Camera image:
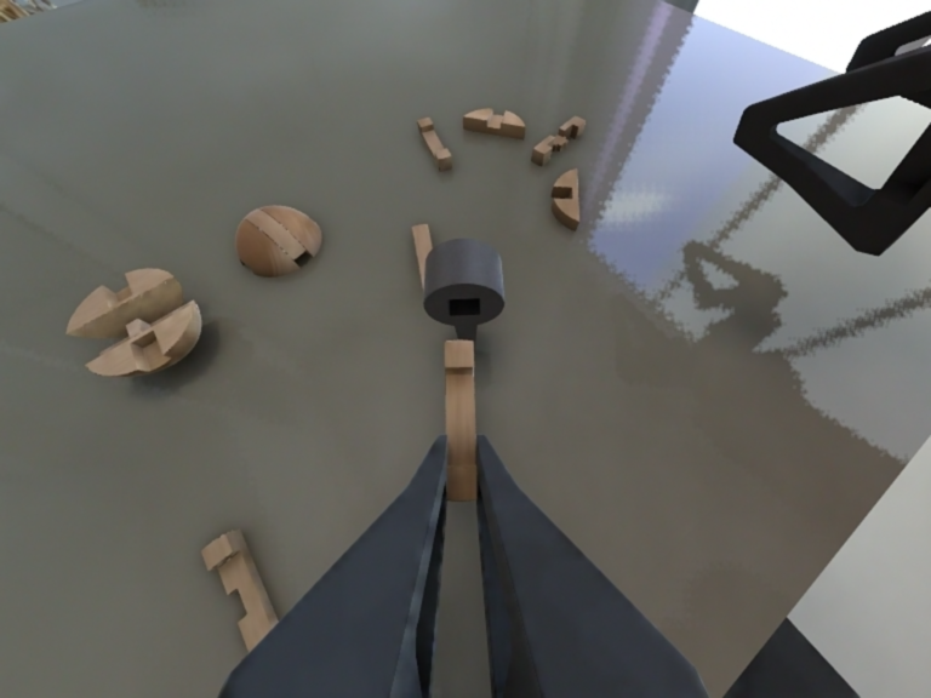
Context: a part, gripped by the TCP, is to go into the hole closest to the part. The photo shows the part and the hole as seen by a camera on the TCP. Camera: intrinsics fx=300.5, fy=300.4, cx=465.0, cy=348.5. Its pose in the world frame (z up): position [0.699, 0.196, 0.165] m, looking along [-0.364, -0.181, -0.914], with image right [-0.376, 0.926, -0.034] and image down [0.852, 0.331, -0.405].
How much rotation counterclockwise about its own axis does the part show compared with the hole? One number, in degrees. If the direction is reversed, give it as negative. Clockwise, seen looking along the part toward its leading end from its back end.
-3
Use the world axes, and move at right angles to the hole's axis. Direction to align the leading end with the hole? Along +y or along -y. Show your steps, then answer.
Move right ≈ 2.5 mm, along [-0.40, 0.92, -0.04]
Move to the far side ≈ -0.2 mm, along [0.01, -0.03, -1.00]
y: 2.5 × 0.92 + -0.2 × -0.03 = 2.3 mm
Final answer: +y
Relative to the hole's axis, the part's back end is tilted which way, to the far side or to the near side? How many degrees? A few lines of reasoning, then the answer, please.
If it were straight, the part would be seen about 65° from end-on
It's seen about 73° from end-on
Its back end leans 73 - 65 = 8° to the far side, so its leading end points to the near side
Final answer: Far side, 8 deg
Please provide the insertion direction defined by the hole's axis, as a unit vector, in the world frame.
[-0.92, -0.40, 0.00]
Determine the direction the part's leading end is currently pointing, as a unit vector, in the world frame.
[-0.91, -0.39, 0.14]
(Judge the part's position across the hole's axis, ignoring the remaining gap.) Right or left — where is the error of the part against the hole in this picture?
Left
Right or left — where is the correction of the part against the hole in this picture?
Right
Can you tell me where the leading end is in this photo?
(458, 341)
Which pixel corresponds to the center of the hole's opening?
(464, 307)
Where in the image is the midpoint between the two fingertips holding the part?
(461, 447)
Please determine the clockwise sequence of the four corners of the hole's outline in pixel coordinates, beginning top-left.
(446, 299), (480, 298), (480, 314), (449, 315)
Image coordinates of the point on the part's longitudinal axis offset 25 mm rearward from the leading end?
(460, 404)
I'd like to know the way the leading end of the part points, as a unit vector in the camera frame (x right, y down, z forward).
[-0.03, -0.96, 0.28]
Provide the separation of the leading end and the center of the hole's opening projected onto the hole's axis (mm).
15.8 mm
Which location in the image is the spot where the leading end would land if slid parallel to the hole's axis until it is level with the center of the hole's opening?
(458, 307)
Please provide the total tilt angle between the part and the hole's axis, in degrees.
8 deg
